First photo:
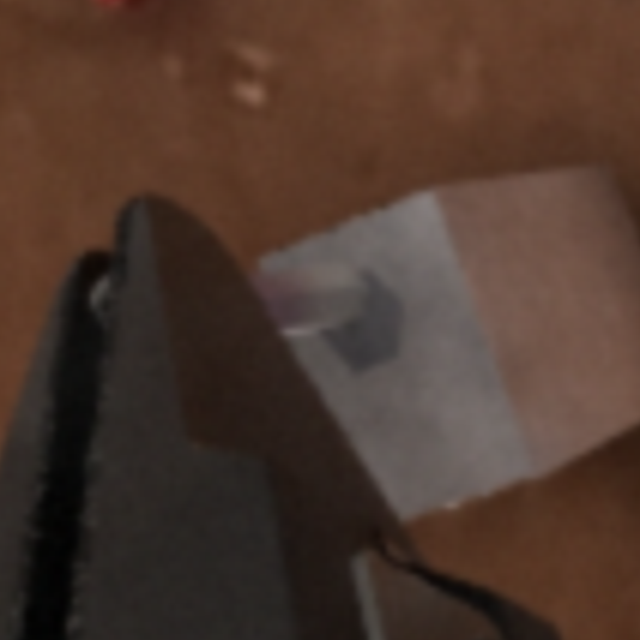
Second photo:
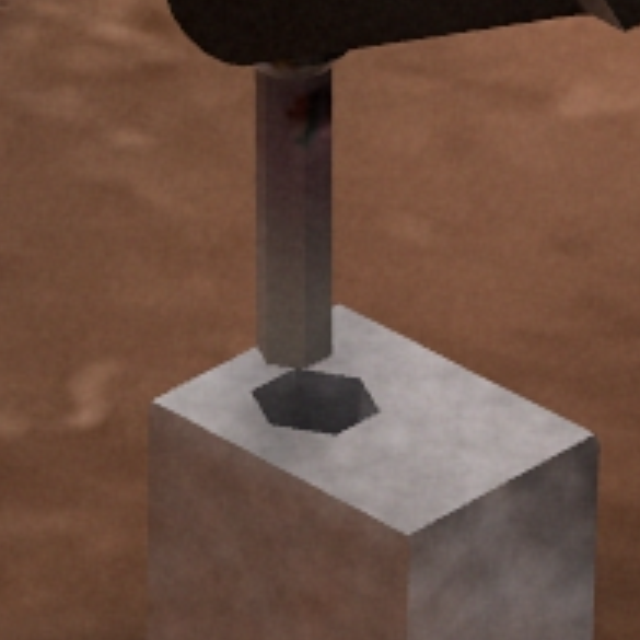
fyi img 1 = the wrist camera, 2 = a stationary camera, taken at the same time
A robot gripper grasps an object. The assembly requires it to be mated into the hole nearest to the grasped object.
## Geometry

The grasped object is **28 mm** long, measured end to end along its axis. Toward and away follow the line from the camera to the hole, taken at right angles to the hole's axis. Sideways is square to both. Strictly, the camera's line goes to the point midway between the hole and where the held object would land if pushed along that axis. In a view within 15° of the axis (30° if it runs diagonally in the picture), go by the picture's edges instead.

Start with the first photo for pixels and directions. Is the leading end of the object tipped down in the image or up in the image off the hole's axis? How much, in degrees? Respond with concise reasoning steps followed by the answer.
Leading end at [340, 295]
10 mm back along its center line: [275, 303]
If it were straight, that would be at [275, 310]
The difference has a component of 6.5 px up in the image
At about 15.14 px/mm, that's 6.5 / 15.14 = 0.4 mm
Its rear end leans asin(0.4 / 10) = 2° that way, so its leading end points down in the image
Answer: 2° down
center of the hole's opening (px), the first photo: [360, 319]
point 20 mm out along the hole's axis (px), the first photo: [227, 354]
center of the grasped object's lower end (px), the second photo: [294, 350]
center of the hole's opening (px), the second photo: [315, 401]
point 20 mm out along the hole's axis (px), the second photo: [321, 104]
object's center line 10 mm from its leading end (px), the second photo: [293, 200]
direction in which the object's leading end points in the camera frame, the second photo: [-0.01, 0.90, 0.44]
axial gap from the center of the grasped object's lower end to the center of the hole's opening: 2.5 mm
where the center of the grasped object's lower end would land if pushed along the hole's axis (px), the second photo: [294, 387]
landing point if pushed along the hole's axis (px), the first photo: [354, 291]
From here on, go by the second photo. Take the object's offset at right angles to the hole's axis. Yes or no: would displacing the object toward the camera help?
Yes
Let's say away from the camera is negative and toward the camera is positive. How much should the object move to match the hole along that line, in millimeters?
+1.6 mm
